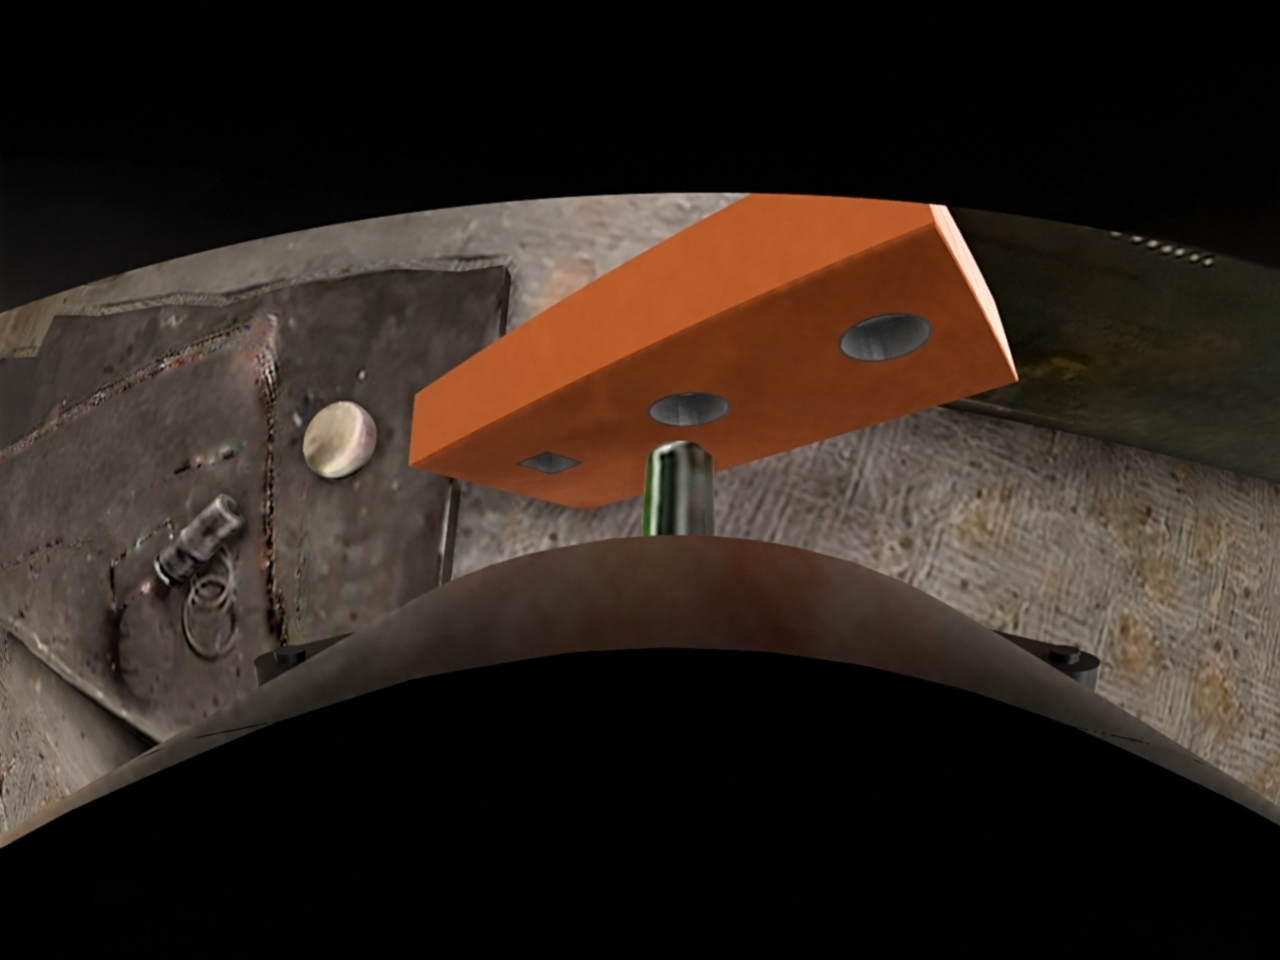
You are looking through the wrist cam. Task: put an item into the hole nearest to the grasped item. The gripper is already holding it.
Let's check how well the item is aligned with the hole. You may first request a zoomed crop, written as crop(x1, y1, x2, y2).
crop(580, 320, 800, 540)
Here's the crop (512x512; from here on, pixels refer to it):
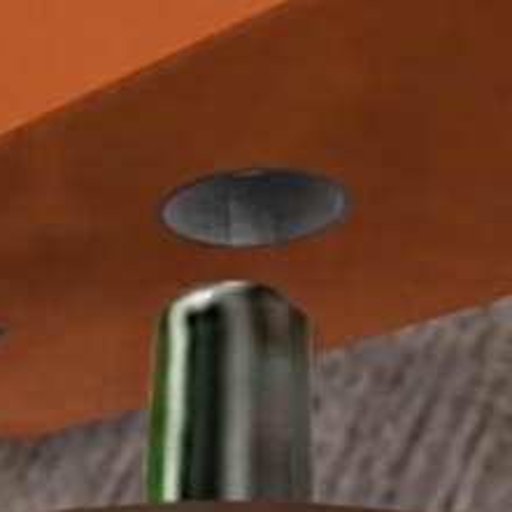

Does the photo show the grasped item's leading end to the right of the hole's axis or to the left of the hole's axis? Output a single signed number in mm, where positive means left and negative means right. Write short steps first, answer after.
Leading end at (231,299), hole at (253,210)
Gap along the axis ≈ 12.9 mm
Pushed straight in, it lands at (225,206)
Its miss has a component of 27.8 px left
Scale that way ≈ 7.68 px/mm
Offset = 27.8 / 7.68 = 3.6 mm
Answer: 3.6

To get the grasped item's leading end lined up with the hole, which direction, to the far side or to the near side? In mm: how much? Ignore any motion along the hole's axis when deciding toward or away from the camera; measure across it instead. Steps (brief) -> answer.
Leading end at (231,299), hole at (253,210)
Gap along the axis ≈ 12.9 mm
Pushed straight in, it lands at (225,206)
Its miss has a component of 5.7 px to the near side
Scale that way ≈ 3.14 px/mm
Offset = 5.7 / 3.14 = 1.8 mm
Answer: far side, 1.8 mm
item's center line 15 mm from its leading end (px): (230,414)
